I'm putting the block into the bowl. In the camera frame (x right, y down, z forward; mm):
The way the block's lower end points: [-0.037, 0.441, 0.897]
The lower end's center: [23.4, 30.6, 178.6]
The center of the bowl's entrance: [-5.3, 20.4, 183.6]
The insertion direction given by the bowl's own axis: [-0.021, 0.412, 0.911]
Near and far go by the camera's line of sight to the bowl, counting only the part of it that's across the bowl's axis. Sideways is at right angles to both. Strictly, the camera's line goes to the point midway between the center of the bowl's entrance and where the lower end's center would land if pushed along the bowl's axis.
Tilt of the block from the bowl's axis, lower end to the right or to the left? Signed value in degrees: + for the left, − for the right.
+0.5

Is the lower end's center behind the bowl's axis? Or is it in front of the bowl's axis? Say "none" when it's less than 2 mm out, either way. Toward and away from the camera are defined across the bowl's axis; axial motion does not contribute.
in front

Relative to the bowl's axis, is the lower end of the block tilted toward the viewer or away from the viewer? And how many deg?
toward, 2.0°

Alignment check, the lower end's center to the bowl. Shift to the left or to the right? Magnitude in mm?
left, 31 mm
